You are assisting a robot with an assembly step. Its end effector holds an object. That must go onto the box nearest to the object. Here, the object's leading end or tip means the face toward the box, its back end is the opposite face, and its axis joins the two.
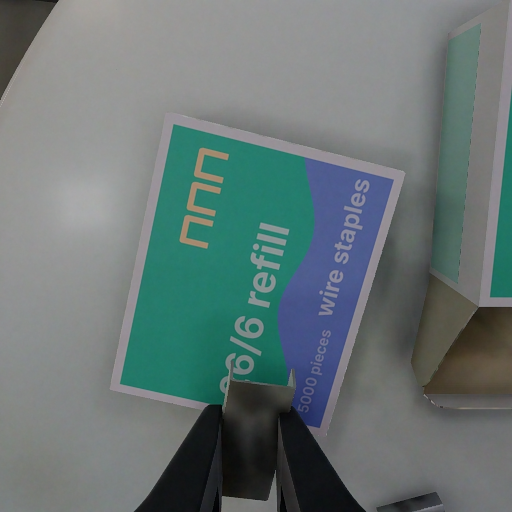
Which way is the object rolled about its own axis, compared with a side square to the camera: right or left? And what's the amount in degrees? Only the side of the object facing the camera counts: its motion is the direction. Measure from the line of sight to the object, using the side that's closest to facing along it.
right, 9°
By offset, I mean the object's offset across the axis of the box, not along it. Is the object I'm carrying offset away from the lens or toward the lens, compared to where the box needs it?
It's offset away from the lens.
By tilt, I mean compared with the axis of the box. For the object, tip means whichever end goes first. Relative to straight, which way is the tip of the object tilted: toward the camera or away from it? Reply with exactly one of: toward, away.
toward
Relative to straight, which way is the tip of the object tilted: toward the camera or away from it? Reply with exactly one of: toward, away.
toward
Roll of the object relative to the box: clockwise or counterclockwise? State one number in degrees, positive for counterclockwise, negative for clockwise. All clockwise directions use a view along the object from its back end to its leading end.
5
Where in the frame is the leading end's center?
(250, 422)
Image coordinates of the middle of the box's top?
(251, 286)
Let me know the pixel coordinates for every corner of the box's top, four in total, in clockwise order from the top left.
(164, 109), (408, 171), (326, 439), (107, 391)
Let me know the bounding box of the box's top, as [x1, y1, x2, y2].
[107, 109, 408, 439]
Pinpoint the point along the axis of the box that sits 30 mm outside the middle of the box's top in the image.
(251, 333)
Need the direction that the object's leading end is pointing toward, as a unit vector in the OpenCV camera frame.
[0.00, -0.43, 0.90]
